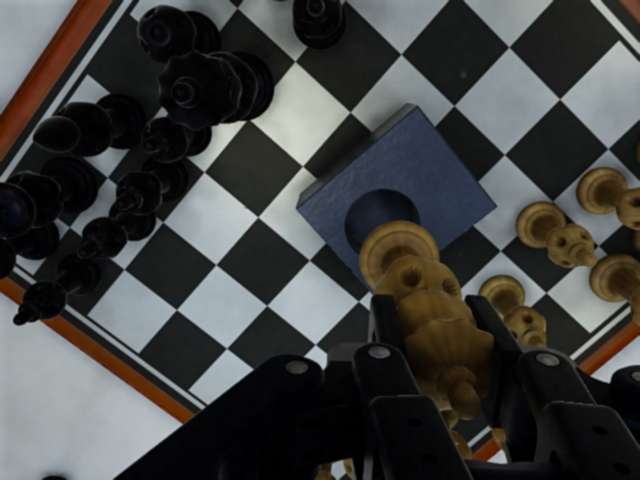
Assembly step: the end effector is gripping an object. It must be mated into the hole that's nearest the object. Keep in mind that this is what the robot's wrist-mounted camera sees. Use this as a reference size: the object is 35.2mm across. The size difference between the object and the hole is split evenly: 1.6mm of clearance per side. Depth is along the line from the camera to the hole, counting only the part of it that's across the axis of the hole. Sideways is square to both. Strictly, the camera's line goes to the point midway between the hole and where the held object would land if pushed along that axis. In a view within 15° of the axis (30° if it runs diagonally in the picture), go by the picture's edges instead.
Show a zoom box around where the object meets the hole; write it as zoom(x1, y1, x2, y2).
zoom(210, 110, 580, 480)
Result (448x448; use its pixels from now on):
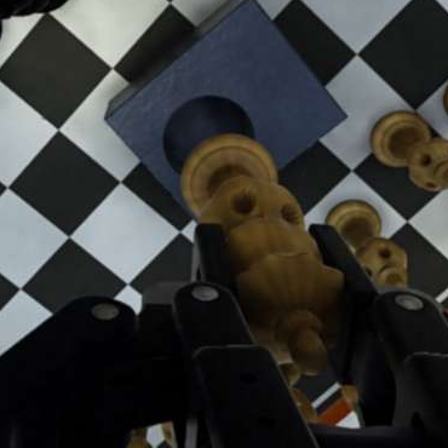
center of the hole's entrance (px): [208, 140]
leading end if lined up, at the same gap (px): [217, 164]
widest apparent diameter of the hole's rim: 93 px
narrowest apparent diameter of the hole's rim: 88 px
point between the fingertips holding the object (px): [260, 257]
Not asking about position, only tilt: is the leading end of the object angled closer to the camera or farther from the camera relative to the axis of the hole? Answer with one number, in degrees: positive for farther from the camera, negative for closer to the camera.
1.2
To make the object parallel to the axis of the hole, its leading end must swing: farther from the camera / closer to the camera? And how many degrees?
closer, 1.2°
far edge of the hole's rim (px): [223, 181]
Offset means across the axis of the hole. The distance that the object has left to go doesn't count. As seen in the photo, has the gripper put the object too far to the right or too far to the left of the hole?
It has put it too far to the right.
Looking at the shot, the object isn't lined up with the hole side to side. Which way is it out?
Right
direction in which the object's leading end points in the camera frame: [0.03, -0.26, 0.96]
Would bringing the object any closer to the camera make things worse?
No
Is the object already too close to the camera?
No
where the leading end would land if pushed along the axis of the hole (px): [218, 153]
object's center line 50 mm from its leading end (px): [247, 229]
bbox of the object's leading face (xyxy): [180, 133, 275, 223]
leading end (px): [227, 179]
